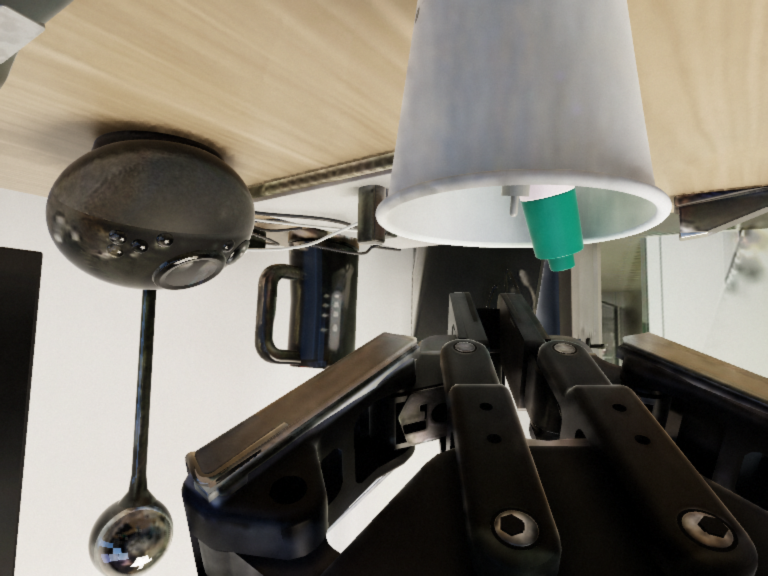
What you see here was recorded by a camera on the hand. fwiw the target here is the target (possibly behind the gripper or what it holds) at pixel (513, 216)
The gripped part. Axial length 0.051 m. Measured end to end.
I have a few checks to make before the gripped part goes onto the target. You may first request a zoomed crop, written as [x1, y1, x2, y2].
[380, 170, 560, 350]
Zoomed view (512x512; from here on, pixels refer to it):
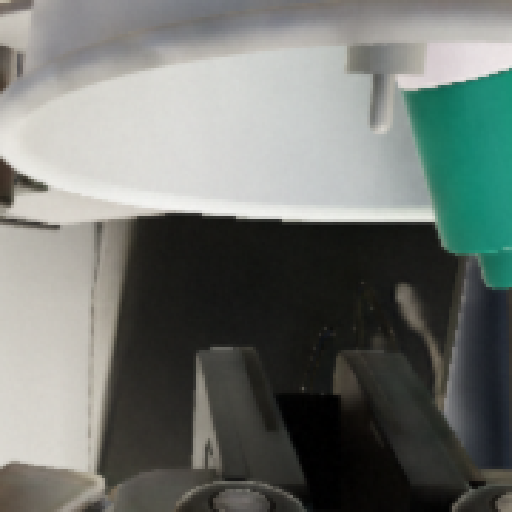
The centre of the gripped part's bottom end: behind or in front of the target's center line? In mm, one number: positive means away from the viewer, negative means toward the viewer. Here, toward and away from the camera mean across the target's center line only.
2.5
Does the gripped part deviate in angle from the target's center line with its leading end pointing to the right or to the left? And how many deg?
1 degree left
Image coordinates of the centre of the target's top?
(380, 131)
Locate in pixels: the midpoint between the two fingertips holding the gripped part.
(292, 422)
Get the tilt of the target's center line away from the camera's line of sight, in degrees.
77
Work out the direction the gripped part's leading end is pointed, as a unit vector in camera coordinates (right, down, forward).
[0.01, -1.00, 0.10]
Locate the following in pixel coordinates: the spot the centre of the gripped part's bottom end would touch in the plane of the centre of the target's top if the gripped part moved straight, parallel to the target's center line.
(293, 139)
